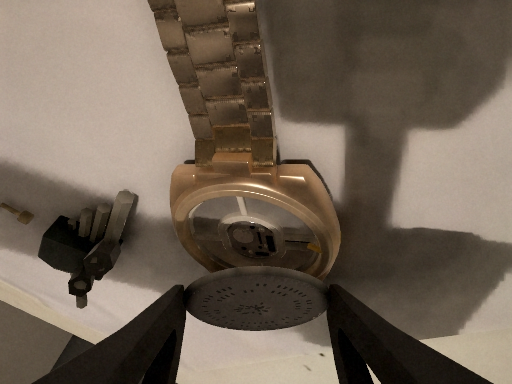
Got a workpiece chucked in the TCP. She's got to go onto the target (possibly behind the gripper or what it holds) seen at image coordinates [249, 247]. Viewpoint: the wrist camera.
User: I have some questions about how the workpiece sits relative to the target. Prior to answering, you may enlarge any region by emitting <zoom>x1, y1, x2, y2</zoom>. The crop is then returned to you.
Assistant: <zoom>110, 84, 410, 384</zoom>
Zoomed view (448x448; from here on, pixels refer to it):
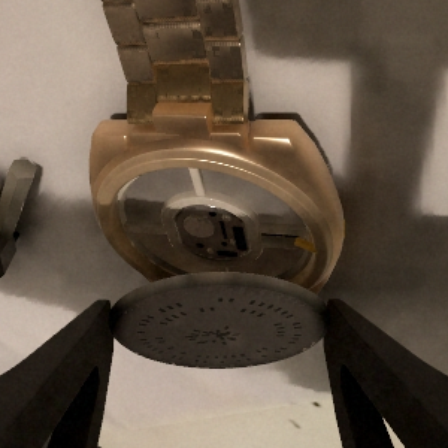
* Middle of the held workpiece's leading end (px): (219, 324)
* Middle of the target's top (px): (208, 244)
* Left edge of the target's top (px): (95, 215)
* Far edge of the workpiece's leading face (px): (207, 362)
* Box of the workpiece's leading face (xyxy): [109, 270, 329, 362]
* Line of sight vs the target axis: 56°
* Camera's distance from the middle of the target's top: 10.1 cm
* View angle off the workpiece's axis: 67°
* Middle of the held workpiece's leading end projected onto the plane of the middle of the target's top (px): (224, 301)
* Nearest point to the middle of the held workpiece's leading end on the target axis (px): (201, 268)

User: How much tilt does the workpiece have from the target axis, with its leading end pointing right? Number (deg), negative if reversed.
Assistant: -13

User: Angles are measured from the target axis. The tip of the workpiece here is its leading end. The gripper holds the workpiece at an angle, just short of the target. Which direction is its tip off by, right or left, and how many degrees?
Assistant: Left, 13 degrees

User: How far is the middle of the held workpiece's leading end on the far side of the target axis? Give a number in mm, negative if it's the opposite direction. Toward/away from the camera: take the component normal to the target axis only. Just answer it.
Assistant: 22.2

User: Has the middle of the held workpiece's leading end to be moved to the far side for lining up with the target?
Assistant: No

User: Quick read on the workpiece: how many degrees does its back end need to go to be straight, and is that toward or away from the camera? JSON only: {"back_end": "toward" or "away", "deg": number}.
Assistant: {"back_end": "toward", "deg": 2}

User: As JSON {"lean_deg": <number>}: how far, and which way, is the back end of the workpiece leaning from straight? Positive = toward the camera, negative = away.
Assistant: {"lean_deg": -2}
